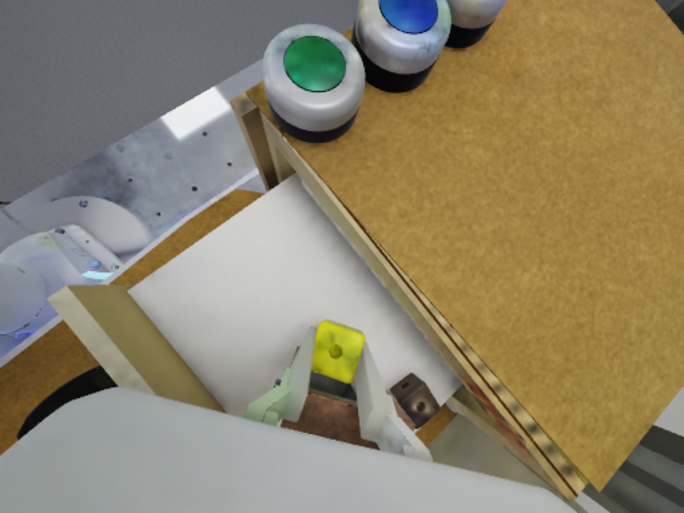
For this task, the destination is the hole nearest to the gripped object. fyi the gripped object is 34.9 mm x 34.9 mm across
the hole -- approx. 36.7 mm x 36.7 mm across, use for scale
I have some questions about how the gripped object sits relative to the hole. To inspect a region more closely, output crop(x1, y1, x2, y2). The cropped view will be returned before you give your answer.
crop(250, 290, 390, 430)
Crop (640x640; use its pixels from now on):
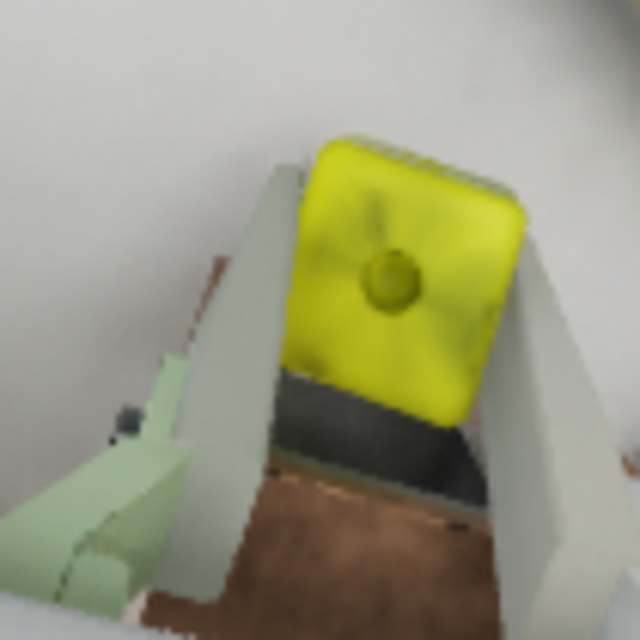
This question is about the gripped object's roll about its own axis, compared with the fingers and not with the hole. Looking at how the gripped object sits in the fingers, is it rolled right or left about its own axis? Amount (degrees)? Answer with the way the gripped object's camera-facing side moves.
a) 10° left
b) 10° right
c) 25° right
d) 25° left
a
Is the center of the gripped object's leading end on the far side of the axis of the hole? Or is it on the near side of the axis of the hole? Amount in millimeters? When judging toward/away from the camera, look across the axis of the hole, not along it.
Unclear from this view: probably between 7.0 mm to the near side and 6.0 mm to the far side. A closer look or another angle would help.
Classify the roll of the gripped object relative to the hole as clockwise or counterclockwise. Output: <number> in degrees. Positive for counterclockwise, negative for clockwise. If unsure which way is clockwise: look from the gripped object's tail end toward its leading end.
-11
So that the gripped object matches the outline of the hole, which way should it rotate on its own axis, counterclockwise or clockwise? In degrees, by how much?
counterclockwise, 11°
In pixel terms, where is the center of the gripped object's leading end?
(362,371)
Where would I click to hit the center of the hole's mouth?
(374,434)
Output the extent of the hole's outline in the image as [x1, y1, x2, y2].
[267, 367, 501, 513]
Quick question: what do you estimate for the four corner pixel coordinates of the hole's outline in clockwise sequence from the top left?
(267,367), (458,424), (501,513), (271,446)
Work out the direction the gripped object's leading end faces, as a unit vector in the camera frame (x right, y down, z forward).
[-0.32, 0.93, -0.18]
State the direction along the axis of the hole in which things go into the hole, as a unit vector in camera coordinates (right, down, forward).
[-0.31, 0.94, -0.16]
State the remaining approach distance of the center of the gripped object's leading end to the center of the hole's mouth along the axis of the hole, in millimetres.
9.7 mm
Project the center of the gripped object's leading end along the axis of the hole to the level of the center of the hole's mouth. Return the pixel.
(343,432)
